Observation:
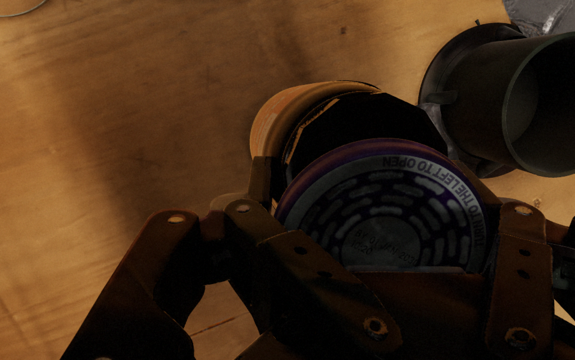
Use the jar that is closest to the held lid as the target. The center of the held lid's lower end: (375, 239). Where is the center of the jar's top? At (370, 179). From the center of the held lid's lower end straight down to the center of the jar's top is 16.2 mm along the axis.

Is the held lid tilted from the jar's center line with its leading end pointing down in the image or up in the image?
Up
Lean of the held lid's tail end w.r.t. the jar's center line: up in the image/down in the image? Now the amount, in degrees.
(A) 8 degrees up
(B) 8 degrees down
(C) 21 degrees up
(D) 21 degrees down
B
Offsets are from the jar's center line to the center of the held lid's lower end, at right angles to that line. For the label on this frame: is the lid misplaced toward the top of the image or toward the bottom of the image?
Bottom
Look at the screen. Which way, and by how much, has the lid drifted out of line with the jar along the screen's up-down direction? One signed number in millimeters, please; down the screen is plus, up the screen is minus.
+16.0 mm
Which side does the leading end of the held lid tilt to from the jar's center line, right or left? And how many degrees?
Right, 7 degrees
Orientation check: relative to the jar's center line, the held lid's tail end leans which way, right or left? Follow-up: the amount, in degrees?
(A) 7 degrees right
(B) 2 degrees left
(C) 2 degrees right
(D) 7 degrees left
D
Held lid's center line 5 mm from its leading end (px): (378, 247)
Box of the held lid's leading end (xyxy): [270, 138, 480, 324]
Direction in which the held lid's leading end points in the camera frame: [-0.02, -0.35, 0.94]
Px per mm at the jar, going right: 2.7
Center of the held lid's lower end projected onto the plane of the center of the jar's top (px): (358, 223)
